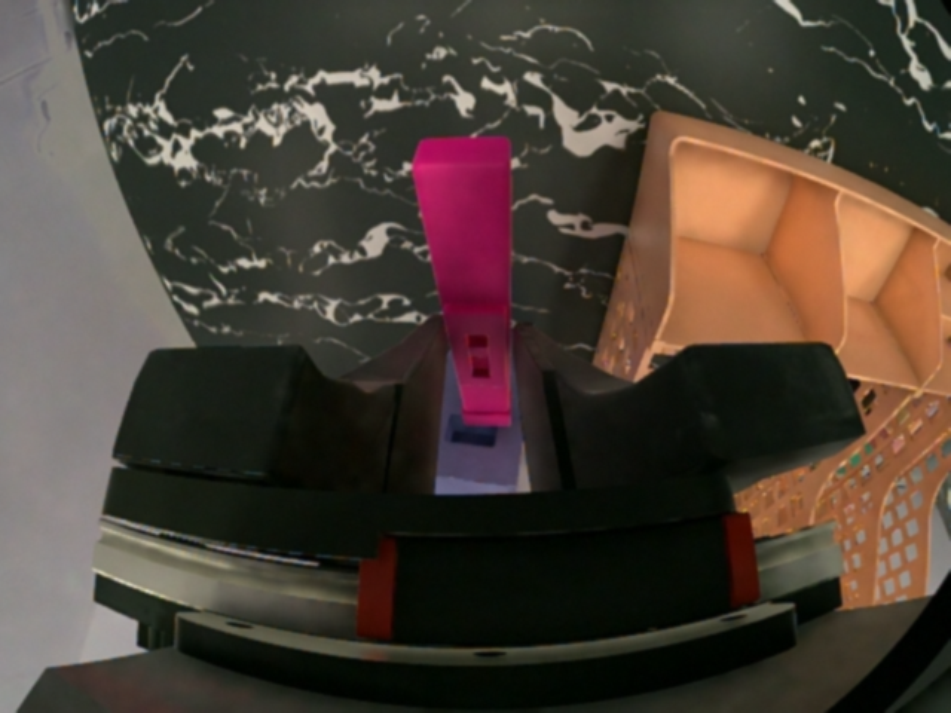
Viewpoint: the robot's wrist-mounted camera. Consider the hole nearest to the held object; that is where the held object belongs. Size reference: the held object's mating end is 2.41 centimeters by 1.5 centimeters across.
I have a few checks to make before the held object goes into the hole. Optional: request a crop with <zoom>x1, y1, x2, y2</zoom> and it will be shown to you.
<zoom>410, 230, 680, 500</zoom>
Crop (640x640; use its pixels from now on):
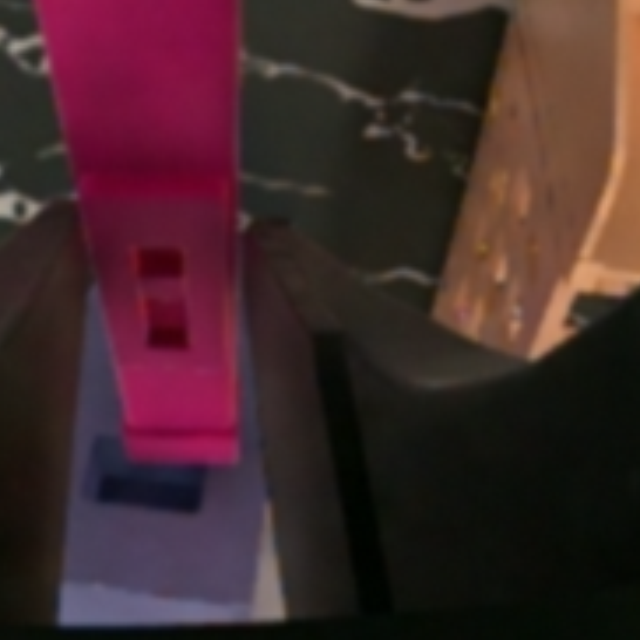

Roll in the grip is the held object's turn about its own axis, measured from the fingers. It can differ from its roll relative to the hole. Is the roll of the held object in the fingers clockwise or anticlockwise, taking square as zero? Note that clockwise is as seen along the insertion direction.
clockwise

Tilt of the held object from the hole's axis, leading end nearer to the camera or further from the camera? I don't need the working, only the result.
further

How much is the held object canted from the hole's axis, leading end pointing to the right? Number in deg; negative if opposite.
1

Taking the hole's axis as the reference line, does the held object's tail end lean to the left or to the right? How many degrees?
1° left

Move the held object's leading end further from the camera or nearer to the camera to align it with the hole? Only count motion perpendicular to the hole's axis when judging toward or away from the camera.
nearer

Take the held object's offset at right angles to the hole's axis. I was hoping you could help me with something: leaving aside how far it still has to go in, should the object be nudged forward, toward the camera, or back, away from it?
forward

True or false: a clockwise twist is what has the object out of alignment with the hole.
False

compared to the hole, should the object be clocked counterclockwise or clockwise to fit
clockwise
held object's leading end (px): [184, 433]
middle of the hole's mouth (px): [145, 473]
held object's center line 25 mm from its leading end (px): [180, 386]
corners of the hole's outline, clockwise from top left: [95, 433], [211, 447], [199, 514], [78, 499]
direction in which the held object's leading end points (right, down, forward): [0.06, 0.50, 0.87]
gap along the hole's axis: 8.6 mm
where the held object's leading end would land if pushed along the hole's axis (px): [185, 454]
